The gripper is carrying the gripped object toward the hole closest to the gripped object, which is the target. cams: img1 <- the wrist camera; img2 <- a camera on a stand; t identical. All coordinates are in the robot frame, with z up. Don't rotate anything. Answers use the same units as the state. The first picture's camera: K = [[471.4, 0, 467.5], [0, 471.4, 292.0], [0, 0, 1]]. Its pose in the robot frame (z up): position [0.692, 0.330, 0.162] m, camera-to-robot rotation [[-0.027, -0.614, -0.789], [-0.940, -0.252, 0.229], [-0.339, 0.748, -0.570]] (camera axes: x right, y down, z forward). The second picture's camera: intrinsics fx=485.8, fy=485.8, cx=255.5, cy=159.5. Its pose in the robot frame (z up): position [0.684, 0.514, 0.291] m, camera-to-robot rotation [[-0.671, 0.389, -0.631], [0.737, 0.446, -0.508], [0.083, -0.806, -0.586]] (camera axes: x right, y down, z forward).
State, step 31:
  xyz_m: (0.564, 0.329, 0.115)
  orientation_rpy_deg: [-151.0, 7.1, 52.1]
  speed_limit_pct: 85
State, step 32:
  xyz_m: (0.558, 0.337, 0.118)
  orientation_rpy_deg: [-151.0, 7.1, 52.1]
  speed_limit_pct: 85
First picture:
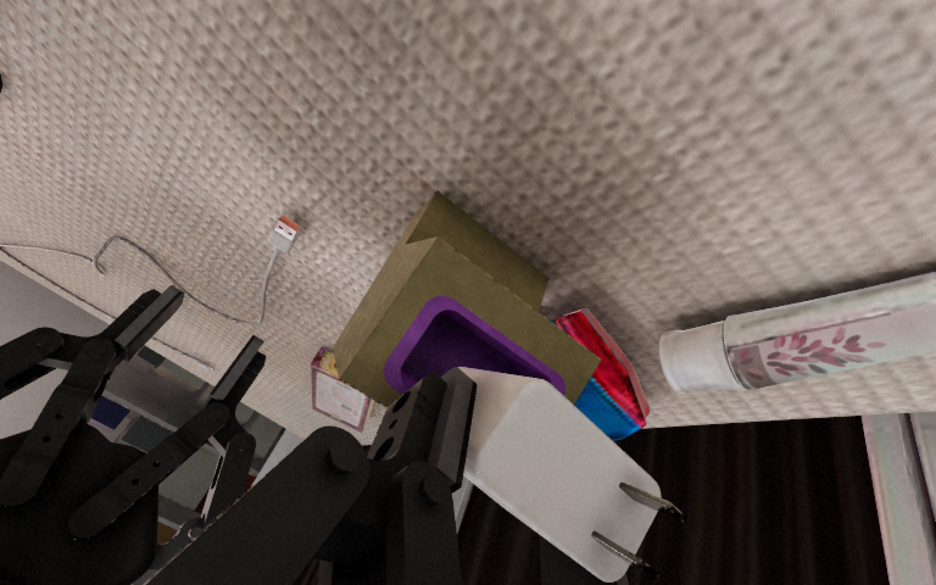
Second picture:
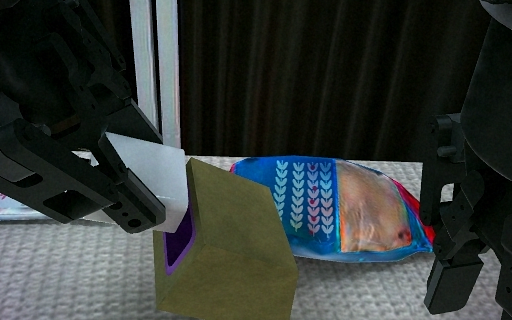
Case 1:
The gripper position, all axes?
(0.558, 0.337, 0.118)
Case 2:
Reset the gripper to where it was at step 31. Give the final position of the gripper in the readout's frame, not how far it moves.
(0.564, 0.329, 0.115)
